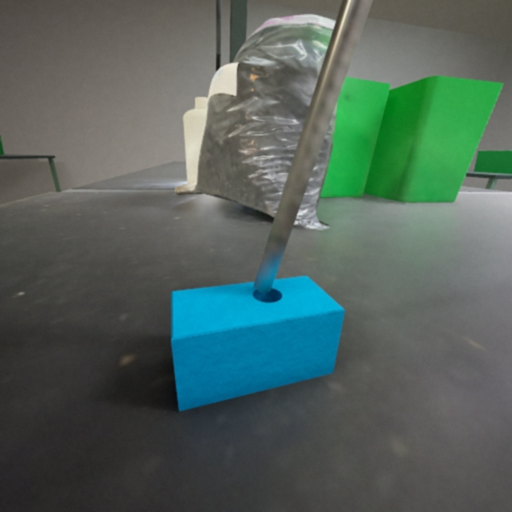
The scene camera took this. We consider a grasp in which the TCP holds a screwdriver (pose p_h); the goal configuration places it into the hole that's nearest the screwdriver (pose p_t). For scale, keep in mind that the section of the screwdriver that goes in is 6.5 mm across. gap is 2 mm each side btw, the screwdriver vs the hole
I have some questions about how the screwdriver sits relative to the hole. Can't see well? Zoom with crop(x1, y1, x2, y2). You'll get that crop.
crop(210, 210, 330, 330)
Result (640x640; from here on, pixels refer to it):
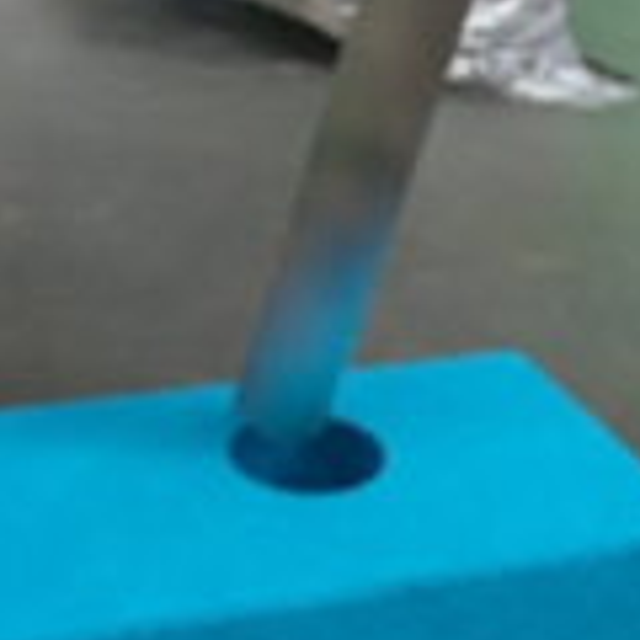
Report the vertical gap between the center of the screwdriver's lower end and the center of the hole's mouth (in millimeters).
0.8 mm
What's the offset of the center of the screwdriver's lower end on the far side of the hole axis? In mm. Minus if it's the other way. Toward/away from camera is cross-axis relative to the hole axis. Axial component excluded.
3.0
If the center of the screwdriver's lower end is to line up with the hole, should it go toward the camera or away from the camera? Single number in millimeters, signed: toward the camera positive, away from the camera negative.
3.0
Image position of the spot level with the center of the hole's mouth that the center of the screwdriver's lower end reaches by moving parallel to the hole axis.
(276,427)
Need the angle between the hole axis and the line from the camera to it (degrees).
60°
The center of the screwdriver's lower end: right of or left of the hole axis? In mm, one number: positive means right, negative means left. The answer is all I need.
-2.1
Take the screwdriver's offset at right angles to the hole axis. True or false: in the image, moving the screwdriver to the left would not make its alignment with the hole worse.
False
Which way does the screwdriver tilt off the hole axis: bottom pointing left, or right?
Left
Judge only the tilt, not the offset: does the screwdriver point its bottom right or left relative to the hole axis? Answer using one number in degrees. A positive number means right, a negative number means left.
-13
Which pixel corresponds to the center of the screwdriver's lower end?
(276,417)
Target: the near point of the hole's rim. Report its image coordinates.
(305,495)
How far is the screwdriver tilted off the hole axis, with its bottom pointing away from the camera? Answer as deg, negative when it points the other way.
4
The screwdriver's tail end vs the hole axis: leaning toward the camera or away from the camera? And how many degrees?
Toward, 4°
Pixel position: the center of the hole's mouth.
(306,451)
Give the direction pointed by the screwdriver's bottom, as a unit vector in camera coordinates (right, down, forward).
[-0.26, 0.86, 0.43]
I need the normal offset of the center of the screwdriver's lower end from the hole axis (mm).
3.7 mm
